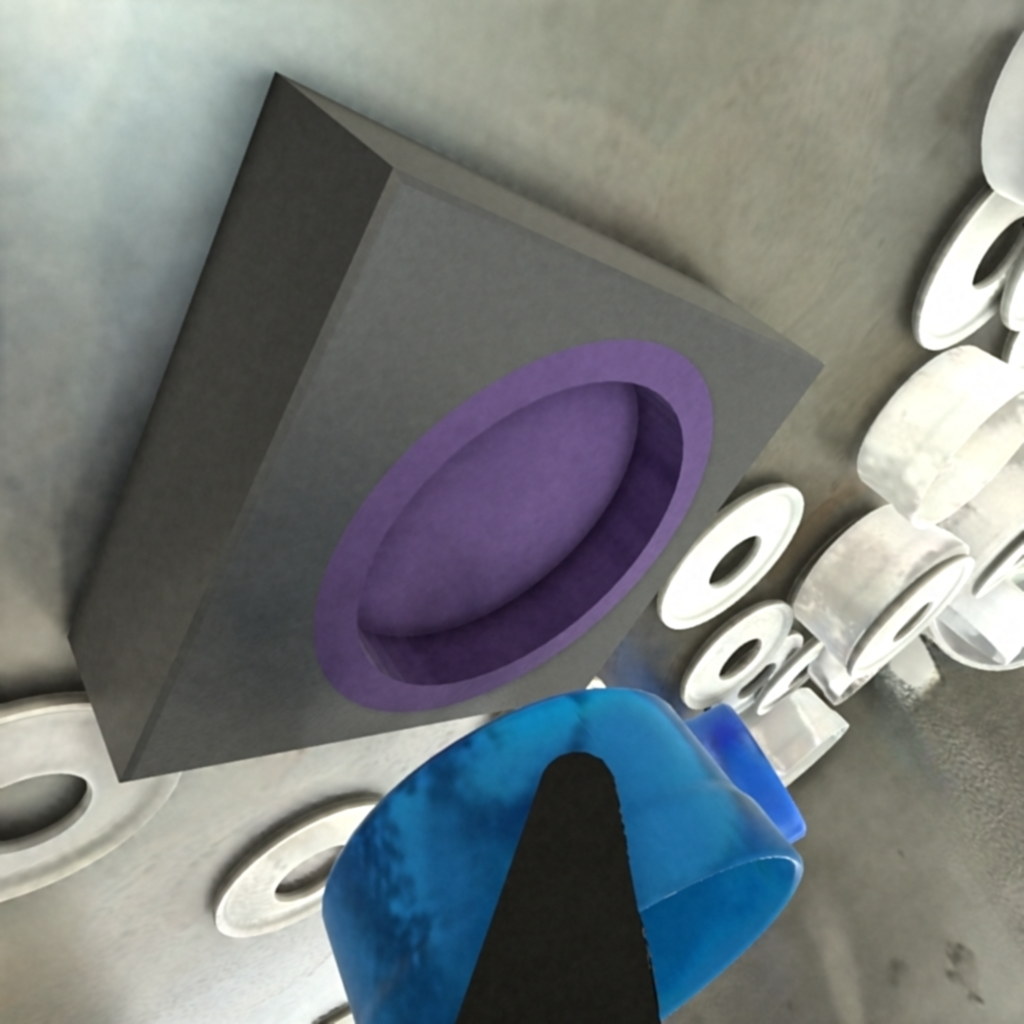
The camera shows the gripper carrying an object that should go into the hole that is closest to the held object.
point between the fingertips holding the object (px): (581, 741)
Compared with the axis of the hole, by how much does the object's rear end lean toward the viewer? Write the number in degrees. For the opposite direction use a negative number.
+6
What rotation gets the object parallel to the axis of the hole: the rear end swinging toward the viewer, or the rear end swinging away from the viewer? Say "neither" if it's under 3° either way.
away
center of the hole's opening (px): (533, 548)
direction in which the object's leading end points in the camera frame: [-0.46, -0.61, 0.64]
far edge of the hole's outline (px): (573, 623)
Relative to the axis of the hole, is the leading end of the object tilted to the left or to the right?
right
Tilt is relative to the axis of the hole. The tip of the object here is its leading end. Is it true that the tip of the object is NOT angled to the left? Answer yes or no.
yes
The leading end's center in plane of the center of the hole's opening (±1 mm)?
no
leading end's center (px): (506, 812)
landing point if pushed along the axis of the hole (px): (417, 679)
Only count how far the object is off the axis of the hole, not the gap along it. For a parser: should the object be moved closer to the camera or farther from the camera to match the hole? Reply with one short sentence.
It should be moved closer to the camera.
